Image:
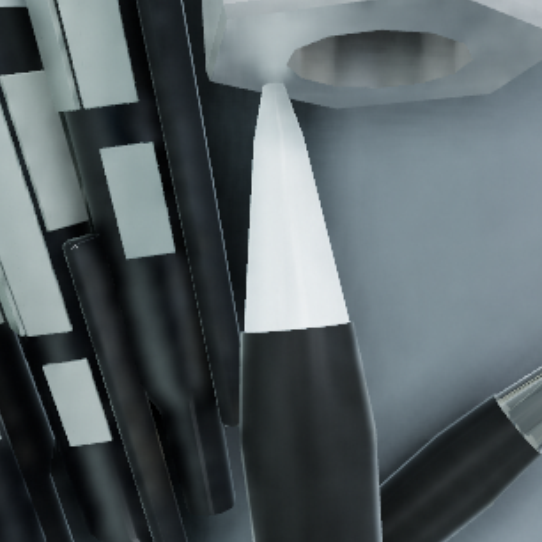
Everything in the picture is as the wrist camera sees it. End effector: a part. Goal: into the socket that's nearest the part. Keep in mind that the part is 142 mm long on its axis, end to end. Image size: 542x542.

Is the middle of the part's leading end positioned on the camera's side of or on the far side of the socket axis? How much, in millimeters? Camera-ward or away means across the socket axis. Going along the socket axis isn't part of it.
far side, 2 mm
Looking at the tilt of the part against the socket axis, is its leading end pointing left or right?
left
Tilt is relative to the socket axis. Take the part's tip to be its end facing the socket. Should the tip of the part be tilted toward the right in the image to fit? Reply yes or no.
yes
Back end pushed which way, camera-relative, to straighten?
Toward the camera.
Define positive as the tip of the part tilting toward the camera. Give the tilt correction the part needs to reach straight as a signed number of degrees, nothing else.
-2
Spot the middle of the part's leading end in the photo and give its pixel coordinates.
(273, 85)
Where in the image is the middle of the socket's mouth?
(378, 62)
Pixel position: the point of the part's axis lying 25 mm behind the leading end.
(309, 459)
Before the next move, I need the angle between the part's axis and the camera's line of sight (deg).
78°
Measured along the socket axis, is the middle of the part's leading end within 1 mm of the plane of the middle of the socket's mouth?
yes
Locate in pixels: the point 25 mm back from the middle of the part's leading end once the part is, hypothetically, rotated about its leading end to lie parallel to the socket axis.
(287, 462)
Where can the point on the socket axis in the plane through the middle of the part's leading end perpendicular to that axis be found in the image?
(378, 73)
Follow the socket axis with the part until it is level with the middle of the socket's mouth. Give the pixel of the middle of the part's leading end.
(272, 74)
